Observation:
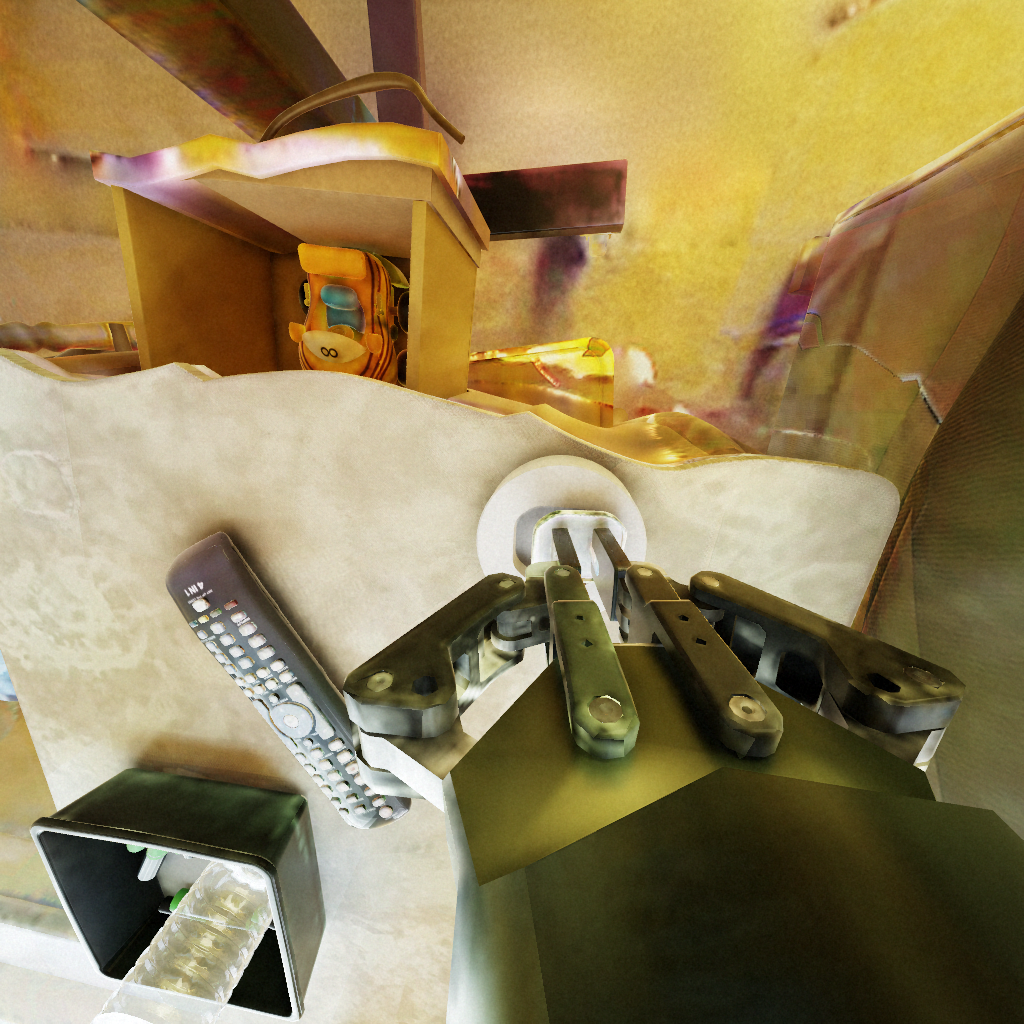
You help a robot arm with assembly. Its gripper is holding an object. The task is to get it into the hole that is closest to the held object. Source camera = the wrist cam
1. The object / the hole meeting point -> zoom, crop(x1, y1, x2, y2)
crop(480, 440, 690, 650)
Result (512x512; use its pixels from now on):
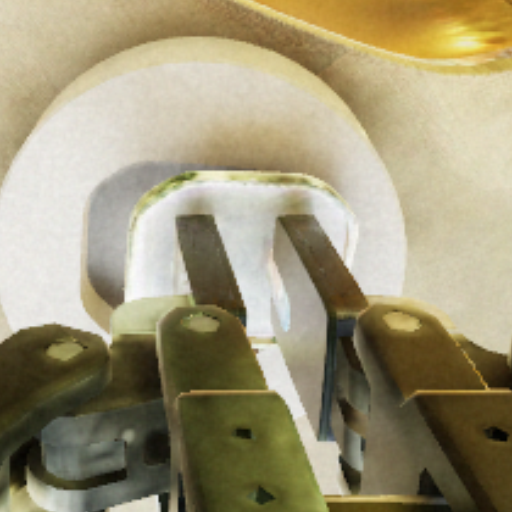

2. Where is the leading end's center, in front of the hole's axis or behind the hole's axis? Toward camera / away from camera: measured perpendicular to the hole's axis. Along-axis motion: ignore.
in front

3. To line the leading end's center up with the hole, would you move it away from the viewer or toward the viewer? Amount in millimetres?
away, 2.8 mm

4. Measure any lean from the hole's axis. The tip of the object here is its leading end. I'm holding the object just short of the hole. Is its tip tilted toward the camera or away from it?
Toward the camera.

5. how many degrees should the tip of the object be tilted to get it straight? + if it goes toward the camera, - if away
-11°

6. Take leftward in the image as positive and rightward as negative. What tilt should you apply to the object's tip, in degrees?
-7°
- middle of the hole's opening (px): [193, 261]
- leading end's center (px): [236, 257]
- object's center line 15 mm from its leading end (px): [249, 306]
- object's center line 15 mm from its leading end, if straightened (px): [238, 292]
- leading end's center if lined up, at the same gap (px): [192, 272]
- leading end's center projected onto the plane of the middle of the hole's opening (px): [235, 247]
